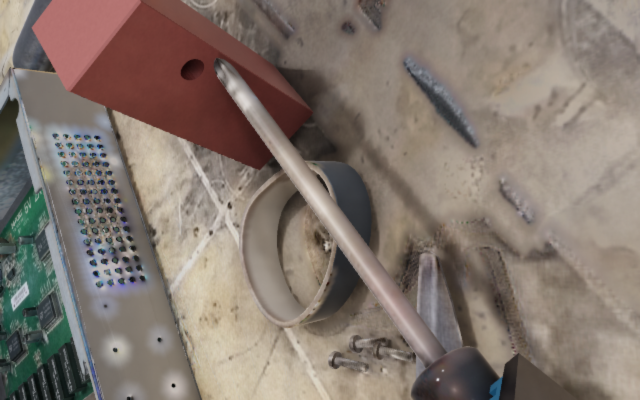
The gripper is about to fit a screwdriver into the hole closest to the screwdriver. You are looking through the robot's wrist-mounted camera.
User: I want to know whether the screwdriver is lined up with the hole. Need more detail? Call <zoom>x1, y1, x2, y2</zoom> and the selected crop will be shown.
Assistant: <zoom>160, 0, 310, 150</zoom>
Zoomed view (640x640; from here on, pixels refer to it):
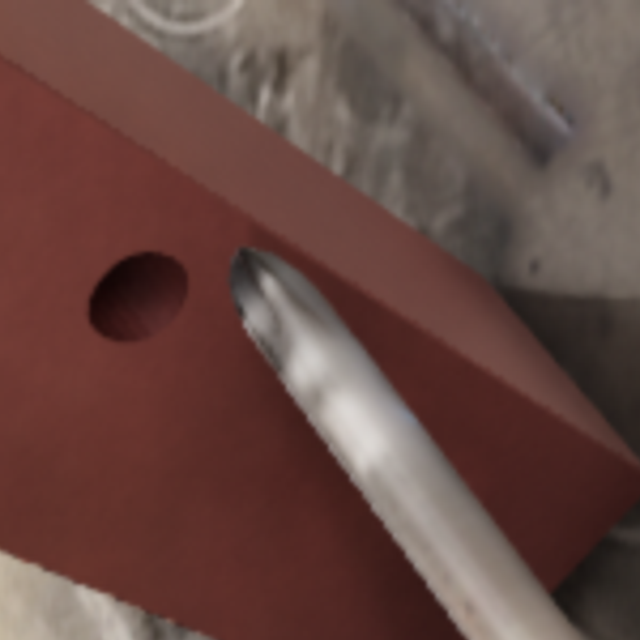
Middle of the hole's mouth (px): [138, 298]
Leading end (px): [240, 252]
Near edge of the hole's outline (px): [112, 265]
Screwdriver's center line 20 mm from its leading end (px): [386, 454]
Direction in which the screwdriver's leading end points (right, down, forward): [-0.52, -0.72, 0.47]
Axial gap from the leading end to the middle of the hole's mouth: 4.2 mm
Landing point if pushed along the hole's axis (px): [210, 214]
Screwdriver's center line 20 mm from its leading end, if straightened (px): [393, 446]

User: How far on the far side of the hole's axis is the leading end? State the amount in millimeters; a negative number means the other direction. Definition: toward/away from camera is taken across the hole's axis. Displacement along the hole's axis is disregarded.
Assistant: -2.0

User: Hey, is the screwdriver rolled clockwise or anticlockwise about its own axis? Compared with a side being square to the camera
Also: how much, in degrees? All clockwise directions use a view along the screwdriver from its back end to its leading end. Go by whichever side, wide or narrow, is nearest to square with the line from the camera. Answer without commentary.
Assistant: 33° anticlockwise

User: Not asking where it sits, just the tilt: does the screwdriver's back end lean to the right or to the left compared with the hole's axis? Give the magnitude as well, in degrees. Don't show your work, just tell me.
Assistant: 2° left
